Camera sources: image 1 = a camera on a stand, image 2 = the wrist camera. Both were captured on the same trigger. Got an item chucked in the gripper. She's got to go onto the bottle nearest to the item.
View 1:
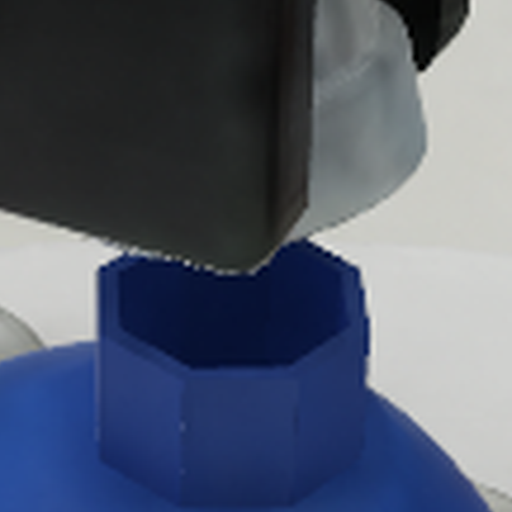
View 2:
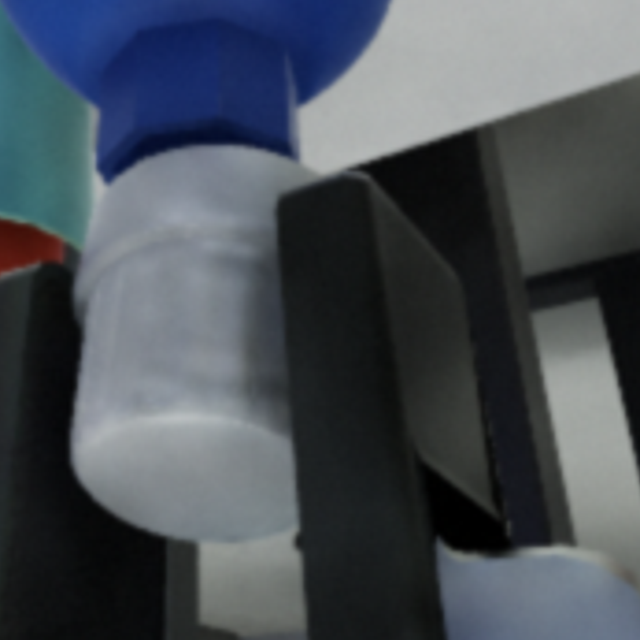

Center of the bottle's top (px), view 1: [234, 298]
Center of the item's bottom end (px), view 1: [251, 176]
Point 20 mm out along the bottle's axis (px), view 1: [246, 46]
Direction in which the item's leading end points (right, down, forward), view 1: [0.15, 0.85, 0.50]
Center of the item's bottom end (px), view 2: [227, 246]
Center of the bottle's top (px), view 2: [200, 177]
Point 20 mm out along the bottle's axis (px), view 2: [202, 380]
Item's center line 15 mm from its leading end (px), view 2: [208, 385]
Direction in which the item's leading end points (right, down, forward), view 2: [0.14, -0.68, 0.72]
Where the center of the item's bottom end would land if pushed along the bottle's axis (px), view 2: [225, 167]
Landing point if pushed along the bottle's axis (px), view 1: [246, 276]
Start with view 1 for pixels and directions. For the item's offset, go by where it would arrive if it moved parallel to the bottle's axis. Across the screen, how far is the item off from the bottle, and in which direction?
1 mm to the right
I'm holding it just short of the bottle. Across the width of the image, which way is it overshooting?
To the right.
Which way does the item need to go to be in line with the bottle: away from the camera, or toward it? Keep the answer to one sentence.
It needs to go toward the camera.
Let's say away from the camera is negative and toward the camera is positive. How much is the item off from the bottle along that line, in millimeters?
-3 mm
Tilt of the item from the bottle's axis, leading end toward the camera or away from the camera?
Toward
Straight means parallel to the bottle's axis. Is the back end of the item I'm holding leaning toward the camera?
No.
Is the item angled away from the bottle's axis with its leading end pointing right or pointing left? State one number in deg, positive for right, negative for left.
15.1
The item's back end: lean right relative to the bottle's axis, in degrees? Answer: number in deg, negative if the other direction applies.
-15.1
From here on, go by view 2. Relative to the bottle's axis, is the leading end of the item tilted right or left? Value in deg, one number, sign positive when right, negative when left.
6.8
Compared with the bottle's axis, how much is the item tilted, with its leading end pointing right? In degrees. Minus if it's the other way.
6.8
